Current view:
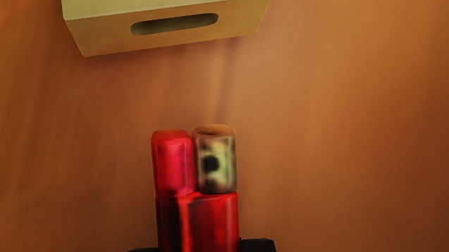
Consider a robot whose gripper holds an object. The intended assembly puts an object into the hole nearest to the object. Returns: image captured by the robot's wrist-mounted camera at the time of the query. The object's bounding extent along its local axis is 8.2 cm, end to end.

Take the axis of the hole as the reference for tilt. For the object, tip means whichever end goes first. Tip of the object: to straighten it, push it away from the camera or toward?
Away
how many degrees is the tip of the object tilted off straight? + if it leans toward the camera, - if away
+25.6°
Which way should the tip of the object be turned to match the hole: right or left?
Left
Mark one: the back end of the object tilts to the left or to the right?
left
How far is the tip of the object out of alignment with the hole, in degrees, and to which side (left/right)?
5.5 degrees, right
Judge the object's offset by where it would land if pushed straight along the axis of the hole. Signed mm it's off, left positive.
-1 mm
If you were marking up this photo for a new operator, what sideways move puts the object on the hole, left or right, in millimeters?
Left, 1 mm
